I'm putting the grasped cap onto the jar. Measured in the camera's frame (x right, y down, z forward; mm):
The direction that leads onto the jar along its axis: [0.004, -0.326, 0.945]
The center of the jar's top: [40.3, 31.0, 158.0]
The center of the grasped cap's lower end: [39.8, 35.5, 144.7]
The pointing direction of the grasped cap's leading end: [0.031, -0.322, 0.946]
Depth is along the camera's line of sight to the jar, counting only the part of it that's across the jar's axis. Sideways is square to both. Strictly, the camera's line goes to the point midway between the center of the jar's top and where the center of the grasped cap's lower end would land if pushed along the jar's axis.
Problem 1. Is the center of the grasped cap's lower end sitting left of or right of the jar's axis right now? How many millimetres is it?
Left, 0.4 mm
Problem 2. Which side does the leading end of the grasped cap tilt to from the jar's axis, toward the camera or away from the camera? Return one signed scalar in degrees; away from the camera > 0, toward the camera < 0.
1
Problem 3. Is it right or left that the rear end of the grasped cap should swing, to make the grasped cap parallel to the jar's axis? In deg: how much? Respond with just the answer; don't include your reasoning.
Right, 1 degree
